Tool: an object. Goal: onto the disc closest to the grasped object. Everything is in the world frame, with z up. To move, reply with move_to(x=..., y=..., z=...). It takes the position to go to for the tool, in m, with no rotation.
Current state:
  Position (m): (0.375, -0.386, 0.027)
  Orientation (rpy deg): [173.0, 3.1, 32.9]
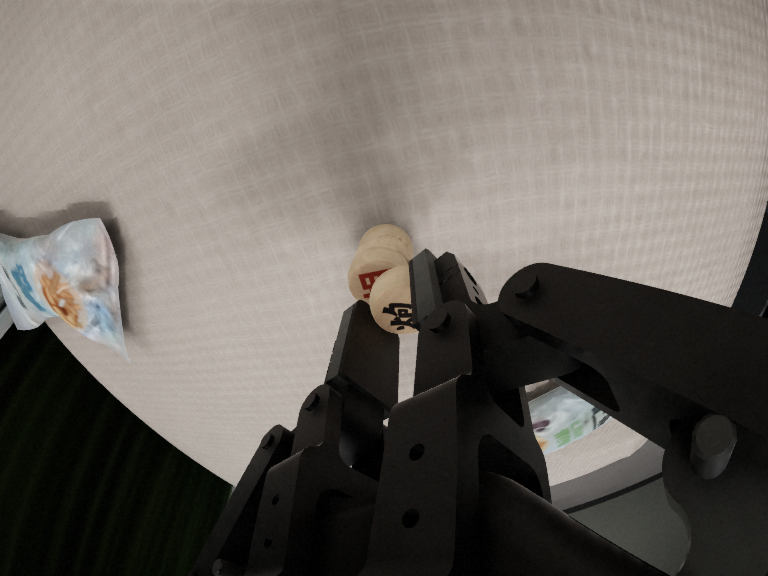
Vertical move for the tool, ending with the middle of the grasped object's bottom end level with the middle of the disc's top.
move_to(x=0.375, y=-0.386, z=0.021)
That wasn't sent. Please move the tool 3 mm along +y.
move_to(x=0.375, y=-0.383, z=0.027)
